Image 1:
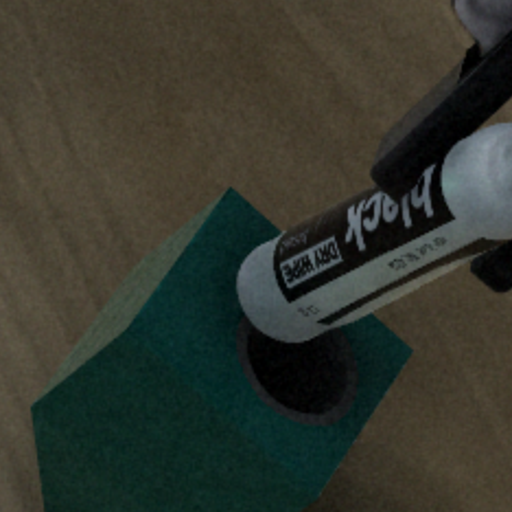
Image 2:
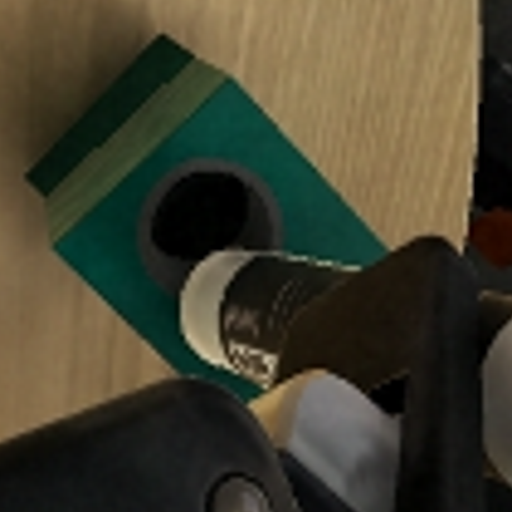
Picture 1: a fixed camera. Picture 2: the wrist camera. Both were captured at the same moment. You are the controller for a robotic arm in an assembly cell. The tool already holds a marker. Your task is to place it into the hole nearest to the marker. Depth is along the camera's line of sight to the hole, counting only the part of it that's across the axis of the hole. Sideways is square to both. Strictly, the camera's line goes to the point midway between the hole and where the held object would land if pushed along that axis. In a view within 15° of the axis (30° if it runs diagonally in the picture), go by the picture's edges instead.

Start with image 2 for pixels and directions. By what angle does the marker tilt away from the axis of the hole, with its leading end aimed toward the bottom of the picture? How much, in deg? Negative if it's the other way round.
11
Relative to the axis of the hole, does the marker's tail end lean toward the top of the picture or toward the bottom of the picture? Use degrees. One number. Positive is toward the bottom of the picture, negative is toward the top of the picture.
-11
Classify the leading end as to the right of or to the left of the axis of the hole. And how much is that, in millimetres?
2.3 mm right
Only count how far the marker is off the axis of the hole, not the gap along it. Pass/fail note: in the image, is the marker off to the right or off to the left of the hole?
Off to the right
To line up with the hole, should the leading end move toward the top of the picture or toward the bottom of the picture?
Up
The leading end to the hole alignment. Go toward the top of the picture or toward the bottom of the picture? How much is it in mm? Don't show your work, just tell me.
11.2 mm up
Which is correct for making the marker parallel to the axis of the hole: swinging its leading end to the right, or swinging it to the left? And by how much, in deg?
10 deg right
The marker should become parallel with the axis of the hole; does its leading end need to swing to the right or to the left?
Right
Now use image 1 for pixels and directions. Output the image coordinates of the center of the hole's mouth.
[297, 362]
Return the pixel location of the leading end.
[284, 293]
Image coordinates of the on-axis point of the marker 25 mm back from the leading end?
[342, 262]
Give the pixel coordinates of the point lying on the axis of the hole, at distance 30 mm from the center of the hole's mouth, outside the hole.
[388, 295]
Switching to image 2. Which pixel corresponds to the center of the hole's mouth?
[214, 230]
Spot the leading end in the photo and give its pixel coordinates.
[233, 306]
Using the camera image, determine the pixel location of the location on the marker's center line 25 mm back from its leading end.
[299, 325]
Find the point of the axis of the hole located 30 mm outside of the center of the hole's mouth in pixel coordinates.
[253, 284]
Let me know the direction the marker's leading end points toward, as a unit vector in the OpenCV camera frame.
[-0.43, 0.12, 0.89]
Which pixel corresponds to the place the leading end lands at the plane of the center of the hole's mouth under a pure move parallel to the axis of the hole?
[228, 297]
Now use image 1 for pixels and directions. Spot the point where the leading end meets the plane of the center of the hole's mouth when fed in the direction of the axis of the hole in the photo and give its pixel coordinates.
[270, 303]
